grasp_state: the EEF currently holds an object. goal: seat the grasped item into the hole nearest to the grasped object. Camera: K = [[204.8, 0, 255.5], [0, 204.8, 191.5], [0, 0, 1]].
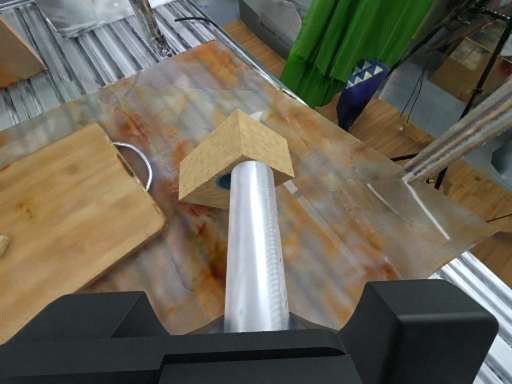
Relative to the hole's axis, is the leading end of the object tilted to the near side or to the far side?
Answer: far side
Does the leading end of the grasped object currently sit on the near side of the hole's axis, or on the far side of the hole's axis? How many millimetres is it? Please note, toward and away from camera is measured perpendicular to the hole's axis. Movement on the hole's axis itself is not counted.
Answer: Unclear from this view: somewhere between 25.0 mm to the near side and 15.0 mm to the near side. A closer look or another angle would help.
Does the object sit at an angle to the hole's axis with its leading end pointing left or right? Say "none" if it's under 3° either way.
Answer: right
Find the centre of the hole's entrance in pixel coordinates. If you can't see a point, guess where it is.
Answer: [237, 181]
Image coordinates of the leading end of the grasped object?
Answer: [252, 174]
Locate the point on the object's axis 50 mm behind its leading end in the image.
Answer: [253, 219]
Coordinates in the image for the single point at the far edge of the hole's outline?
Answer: [239, 189]
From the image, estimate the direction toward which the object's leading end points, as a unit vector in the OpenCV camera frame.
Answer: [-0.04, -0.81, 0.58]
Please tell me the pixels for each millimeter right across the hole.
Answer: 0.9
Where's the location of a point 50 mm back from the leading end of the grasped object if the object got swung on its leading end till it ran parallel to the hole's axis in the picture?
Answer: [258, 224]
